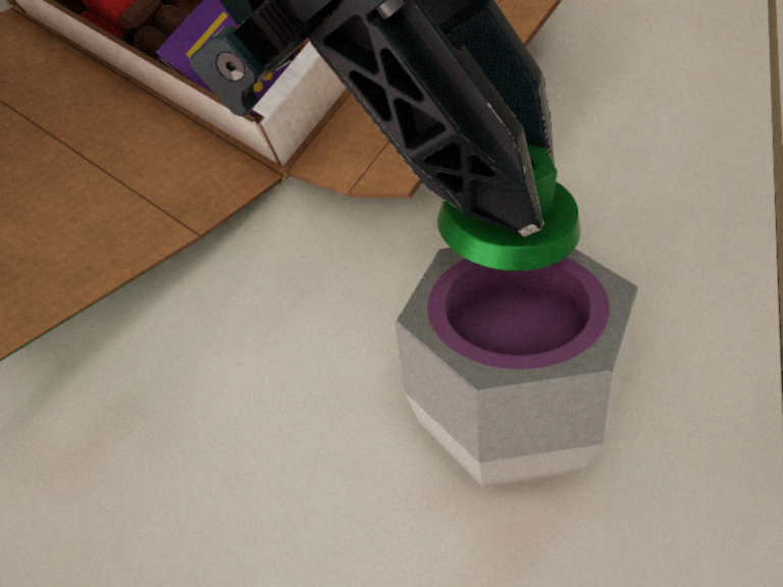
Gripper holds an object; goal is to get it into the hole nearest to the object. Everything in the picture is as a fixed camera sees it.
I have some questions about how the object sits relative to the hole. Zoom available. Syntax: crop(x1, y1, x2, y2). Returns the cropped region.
crop(340, 130, 630, 420)
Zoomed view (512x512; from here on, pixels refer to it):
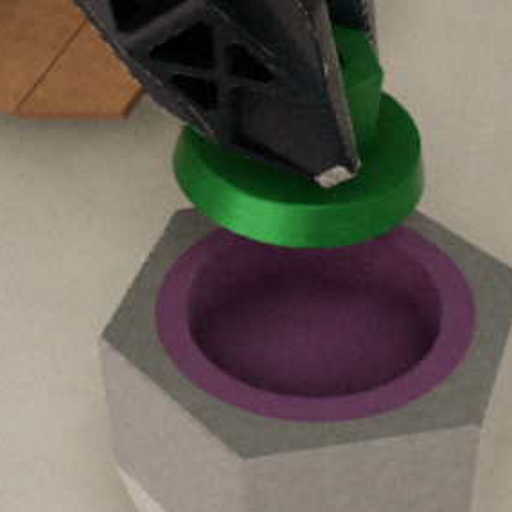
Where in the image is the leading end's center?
(297, 166)
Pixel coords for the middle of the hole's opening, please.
(312, 305)
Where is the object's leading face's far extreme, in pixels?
(298, 93)
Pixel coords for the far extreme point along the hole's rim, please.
(312, 225)
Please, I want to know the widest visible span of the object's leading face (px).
253
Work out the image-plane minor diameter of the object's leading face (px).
155
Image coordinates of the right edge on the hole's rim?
(442, 306)
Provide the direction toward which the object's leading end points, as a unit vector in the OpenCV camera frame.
[0.00, 0.72, 0.69]
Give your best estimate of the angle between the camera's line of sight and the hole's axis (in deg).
48
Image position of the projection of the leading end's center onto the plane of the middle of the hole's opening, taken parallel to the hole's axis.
(297, 262)
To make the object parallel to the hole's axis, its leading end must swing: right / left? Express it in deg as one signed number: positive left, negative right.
-6
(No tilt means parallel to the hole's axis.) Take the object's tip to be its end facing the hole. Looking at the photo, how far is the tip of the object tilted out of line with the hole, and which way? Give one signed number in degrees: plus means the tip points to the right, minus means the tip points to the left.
-6°
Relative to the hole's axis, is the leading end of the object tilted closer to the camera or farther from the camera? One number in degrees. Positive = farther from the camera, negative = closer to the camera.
+2
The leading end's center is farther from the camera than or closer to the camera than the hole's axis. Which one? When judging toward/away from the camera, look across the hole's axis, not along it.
farther
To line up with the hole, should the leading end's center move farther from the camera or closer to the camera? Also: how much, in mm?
11.4 mm closer
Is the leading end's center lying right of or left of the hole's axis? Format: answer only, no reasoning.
left
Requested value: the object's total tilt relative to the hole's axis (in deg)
6
